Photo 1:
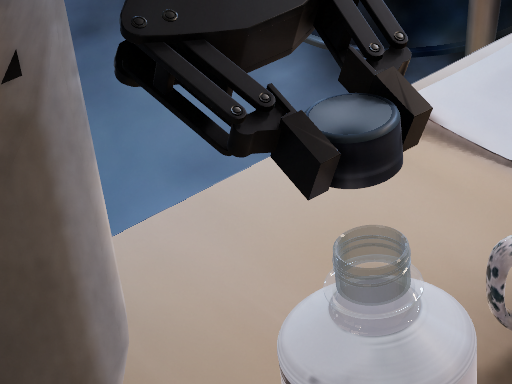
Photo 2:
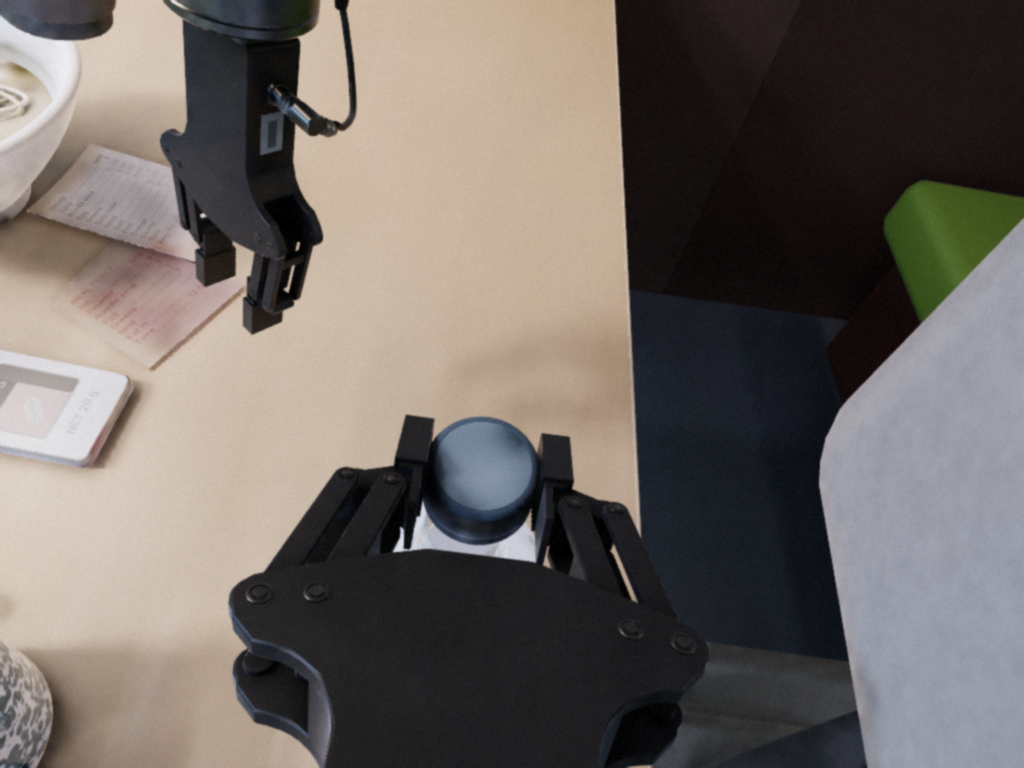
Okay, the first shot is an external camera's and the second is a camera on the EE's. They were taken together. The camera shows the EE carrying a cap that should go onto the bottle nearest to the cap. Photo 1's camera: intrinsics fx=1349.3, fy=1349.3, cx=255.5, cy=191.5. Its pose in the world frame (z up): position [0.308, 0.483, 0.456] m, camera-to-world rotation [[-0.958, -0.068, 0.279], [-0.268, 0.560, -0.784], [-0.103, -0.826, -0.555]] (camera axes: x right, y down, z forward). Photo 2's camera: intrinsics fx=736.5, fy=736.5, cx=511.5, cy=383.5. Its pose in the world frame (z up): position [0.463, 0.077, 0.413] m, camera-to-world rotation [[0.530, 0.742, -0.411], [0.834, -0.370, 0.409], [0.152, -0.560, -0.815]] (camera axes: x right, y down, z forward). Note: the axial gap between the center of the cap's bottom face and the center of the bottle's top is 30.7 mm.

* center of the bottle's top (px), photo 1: (370, 246)
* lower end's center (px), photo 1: (353, 163)
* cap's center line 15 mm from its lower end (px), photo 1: (350, 121)
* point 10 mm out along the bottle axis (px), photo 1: (368, 220)
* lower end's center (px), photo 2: (477, 492)
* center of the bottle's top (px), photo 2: (462, 525)
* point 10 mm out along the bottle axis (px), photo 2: (465, 511)
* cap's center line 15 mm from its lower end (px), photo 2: (482, 468)
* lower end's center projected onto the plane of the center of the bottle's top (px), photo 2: (466, 536)
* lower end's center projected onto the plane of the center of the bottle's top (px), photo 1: (359, 243)

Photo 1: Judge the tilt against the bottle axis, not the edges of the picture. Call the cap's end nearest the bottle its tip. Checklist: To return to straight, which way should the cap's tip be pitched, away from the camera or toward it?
The tip should be pitched 2° away from the camera.

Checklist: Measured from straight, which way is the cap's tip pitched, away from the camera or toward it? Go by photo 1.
The tip is pitched 2° toward the camera.

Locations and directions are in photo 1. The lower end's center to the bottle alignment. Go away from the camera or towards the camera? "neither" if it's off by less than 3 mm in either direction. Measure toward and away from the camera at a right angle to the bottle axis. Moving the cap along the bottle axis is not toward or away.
neither

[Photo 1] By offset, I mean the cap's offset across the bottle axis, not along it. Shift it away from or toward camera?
Toward

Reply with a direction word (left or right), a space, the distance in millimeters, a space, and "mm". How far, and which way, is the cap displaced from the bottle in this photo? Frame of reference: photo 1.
left 3.5 mm

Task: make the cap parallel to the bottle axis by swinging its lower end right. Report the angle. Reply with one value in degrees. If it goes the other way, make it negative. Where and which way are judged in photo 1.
0
